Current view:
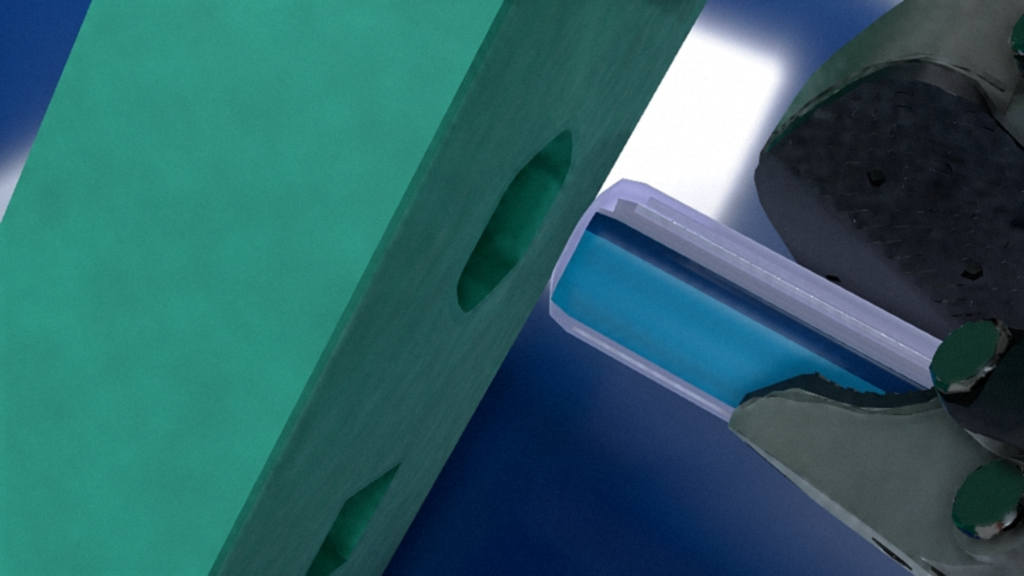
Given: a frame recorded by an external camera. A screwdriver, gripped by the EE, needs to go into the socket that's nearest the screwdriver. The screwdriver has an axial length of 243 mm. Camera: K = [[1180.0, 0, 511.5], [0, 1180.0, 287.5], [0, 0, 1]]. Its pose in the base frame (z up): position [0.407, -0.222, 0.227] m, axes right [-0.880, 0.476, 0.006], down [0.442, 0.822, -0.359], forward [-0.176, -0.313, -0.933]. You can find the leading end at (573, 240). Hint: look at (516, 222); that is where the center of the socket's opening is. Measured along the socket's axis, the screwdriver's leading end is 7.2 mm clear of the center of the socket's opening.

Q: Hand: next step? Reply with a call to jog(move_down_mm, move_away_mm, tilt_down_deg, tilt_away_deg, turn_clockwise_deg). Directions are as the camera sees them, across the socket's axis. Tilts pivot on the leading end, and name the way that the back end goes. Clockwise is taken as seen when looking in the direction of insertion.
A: jog(2.0, -3.8, 3, -3, 0)

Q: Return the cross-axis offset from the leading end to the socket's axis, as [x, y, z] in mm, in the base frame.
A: [2.9, 1.5, 2.8]

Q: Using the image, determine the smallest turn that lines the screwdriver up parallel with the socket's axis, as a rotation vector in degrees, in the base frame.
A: [1, 1, -4]

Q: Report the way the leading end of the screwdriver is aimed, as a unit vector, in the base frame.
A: [0.52, -0.85, 0.03]

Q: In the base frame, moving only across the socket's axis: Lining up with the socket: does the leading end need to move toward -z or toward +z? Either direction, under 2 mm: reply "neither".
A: +z

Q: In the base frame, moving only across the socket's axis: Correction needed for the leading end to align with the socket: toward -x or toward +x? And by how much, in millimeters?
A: +x, 3 mm
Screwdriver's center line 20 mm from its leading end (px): (703, 311)
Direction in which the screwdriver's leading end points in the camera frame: [-0.86, -0.48, 0.15]
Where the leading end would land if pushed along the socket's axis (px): (529, 213)
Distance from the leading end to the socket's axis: 4 mm
